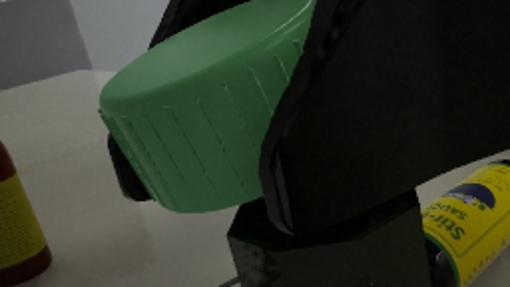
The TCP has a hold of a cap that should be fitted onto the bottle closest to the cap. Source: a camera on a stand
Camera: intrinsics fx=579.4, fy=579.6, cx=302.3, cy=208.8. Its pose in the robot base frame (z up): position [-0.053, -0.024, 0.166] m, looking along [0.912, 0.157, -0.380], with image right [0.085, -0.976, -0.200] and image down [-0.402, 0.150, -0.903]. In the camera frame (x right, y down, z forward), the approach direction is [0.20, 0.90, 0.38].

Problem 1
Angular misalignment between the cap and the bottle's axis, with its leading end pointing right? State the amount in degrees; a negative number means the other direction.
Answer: 12
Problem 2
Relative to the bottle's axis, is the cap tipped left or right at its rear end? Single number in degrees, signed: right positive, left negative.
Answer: -12
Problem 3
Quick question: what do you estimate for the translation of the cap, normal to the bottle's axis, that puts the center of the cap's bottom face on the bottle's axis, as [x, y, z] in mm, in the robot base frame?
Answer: [-4.6, -8.9, 0.0]
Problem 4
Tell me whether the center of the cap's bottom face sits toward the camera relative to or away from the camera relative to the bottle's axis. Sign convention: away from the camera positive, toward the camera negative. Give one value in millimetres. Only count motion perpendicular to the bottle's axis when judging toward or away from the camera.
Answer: 6.1
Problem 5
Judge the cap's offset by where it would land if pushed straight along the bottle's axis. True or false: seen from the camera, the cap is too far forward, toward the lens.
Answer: False
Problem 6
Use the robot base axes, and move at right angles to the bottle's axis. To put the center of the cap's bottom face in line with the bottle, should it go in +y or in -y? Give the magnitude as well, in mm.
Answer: -y, 8.9 mm
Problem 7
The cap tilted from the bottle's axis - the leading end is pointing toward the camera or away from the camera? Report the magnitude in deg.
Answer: away, 7°
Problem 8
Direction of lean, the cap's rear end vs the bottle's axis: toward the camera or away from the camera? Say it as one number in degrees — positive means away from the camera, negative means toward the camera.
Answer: -7
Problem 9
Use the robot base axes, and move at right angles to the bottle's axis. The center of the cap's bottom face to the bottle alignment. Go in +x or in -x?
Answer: -x
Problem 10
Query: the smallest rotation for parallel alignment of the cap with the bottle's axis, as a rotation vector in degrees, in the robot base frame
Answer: [10, 9, 0]
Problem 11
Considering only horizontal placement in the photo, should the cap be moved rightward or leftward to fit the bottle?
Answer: It should be moved rightward.
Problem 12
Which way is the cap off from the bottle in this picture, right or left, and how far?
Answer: Left, 7.9 mm
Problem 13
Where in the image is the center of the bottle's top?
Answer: [321, 202]
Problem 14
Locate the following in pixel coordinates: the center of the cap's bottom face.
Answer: [257, 144]
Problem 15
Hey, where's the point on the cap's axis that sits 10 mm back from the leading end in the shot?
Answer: [229, 88]
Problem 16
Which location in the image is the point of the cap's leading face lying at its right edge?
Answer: [364, 97]
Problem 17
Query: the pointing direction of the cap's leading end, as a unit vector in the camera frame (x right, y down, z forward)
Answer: [0.38, 0.79, 0.49]
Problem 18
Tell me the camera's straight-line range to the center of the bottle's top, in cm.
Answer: 9.1 cm
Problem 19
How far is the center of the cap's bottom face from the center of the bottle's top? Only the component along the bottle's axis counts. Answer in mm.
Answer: 9.8 mm
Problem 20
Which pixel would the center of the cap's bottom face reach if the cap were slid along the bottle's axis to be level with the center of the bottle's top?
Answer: [270, 200]
